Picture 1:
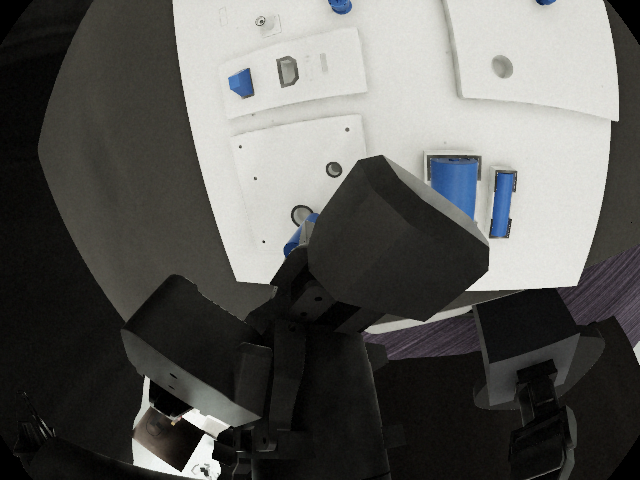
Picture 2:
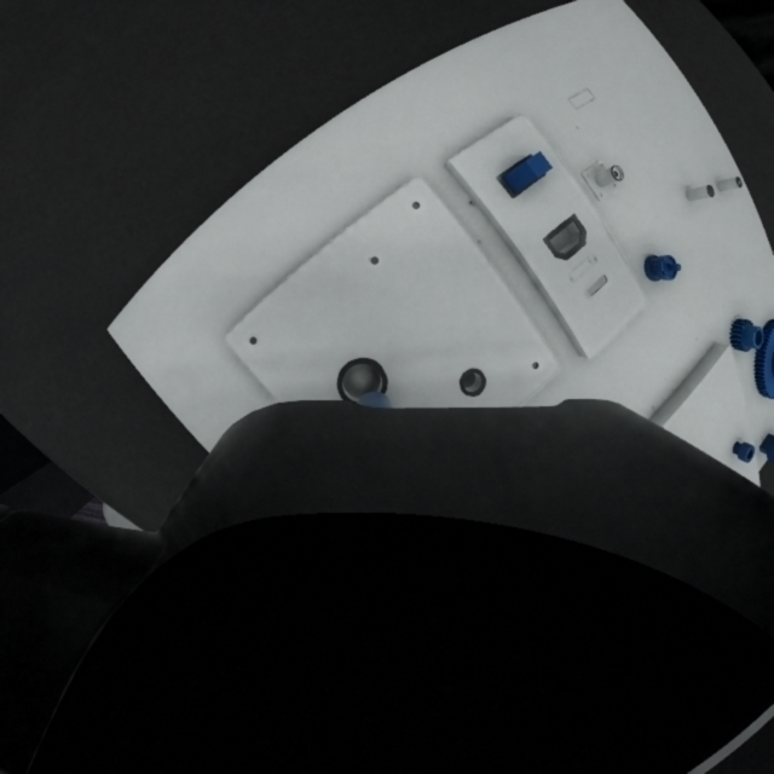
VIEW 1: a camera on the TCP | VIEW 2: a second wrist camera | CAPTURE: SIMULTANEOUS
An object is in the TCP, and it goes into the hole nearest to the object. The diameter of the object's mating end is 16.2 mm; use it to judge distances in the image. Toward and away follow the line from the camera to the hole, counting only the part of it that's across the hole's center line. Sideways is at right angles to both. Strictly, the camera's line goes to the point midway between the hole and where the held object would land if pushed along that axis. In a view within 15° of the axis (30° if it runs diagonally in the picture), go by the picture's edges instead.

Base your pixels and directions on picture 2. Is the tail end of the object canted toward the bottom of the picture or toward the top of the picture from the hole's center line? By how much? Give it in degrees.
0°

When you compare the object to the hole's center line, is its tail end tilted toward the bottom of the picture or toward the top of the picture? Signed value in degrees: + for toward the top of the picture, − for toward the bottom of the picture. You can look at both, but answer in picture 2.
0

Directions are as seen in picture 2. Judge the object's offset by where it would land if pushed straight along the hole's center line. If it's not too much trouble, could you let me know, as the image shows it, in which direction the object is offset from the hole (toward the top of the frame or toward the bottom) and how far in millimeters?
Toward the bottom of the frame, 10.8 mm

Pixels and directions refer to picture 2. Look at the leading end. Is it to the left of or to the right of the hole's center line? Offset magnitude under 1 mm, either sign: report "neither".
right
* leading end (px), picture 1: (315, 221)
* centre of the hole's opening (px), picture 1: (303, 217)
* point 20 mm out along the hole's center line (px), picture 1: (294, 227)
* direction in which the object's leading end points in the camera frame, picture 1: [0.27, -0.47, 0.84]
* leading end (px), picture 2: (374, 409)
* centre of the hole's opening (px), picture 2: (362, 383)
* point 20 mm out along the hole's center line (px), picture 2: (364, 393)
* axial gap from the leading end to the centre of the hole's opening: 3.0 mm
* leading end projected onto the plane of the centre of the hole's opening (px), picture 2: (373, 407)
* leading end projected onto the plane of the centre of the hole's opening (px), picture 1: (316, 220)
